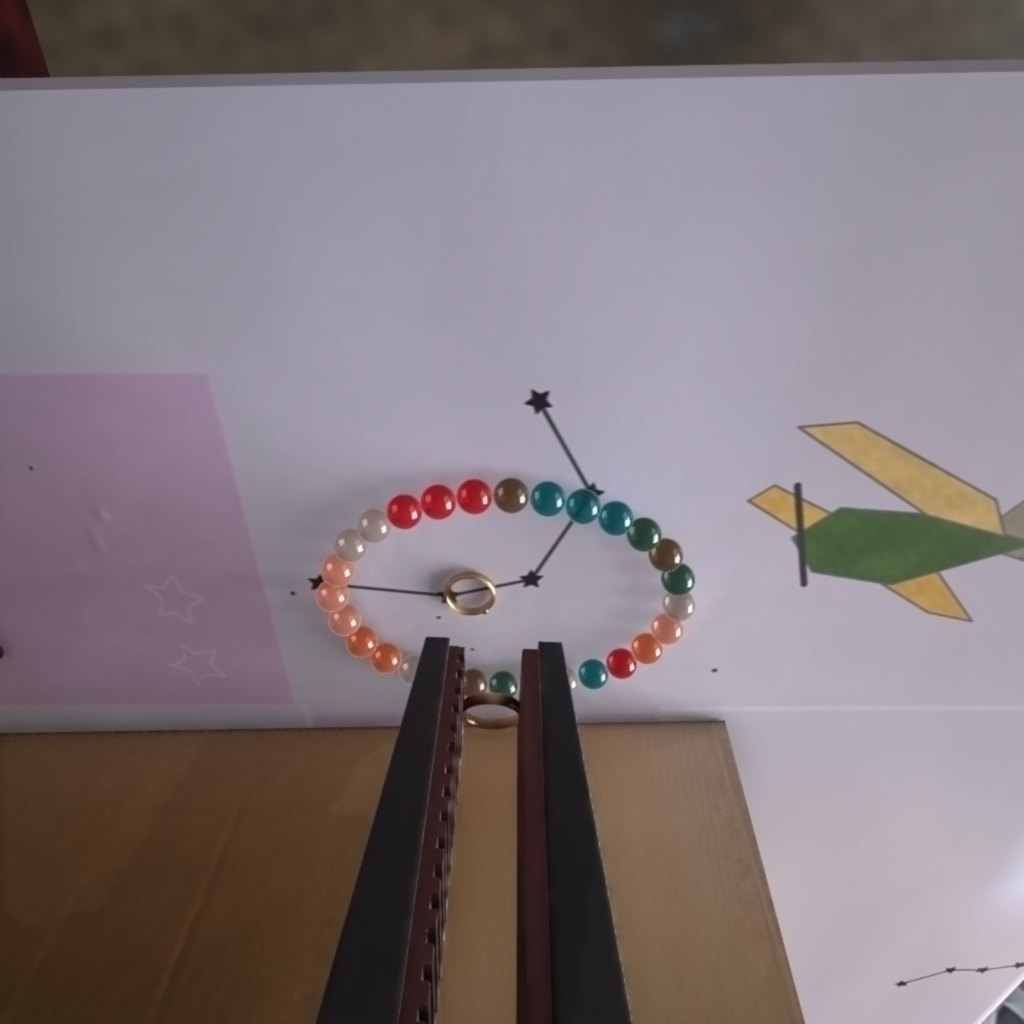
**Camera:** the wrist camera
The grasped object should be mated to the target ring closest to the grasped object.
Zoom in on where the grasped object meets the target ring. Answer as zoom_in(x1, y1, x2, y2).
zoom_in(370, 520, 620, 770)
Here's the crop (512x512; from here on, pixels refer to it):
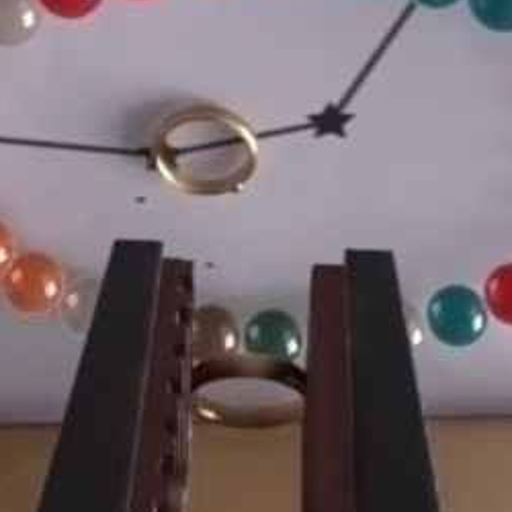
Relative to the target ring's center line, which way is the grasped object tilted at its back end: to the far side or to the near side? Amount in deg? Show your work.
Leading end at (245, 381)
10 mm back along its center line: (240, 483)
If it were straight, that would be at (242, 467)
The difference has a component of 19.2 px to the far side
At about 7.06 px/mm, that's 19.2 / 7.06 = 2.7 mm
Its back end leans asin(2.7 / 10) = 16° that way, so its leading end points to the near side
So: 16 degrees to the far side
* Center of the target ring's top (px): (206, 159)
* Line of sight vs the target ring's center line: 40 degrees
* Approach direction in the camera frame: [0.00, -0.54, 0.84]
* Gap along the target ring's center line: 32.5 mm
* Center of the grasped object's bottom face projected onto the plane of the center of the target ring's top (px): (252, 161)
